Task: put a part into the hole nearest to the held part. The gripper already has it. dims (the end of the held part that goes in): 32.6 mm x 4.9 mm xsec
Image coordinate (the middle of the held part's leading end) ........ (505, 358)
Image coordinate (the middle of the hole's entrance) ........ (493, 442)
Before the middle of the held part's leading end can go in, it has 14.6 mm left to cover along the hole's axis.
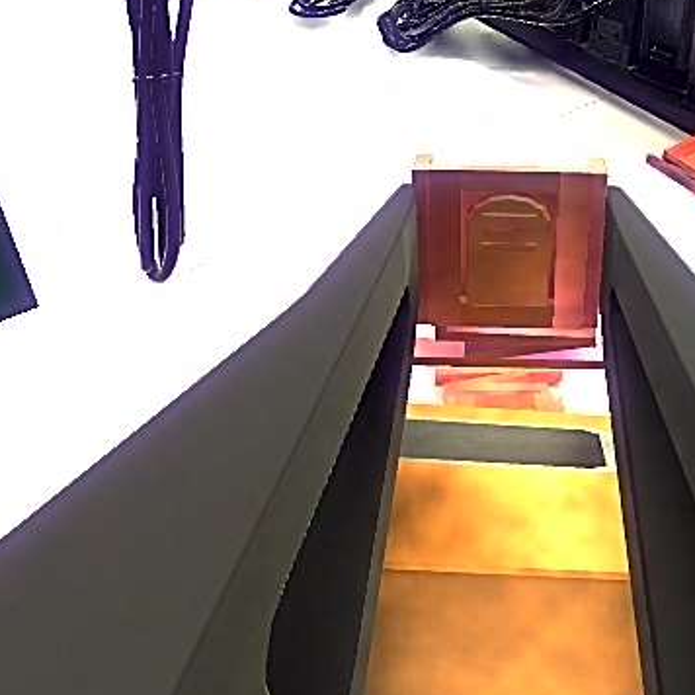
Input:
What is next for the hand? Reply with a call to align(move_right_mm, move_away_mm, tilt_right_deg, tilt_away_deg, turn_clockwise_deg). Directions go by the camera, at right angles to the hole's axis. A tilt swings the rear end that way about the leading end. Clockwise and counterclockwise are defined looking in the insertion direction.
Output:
align(-0.4, 0.1, 4, 14, -2)
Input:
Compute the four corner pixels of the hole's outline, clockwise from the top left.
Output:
(386, 417), (598, 430), (607, 469), (378, 456)
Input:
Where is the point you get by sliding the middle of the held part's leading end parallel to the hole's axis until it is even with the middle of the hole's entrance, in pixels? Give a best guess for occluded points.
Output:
(496, 443)
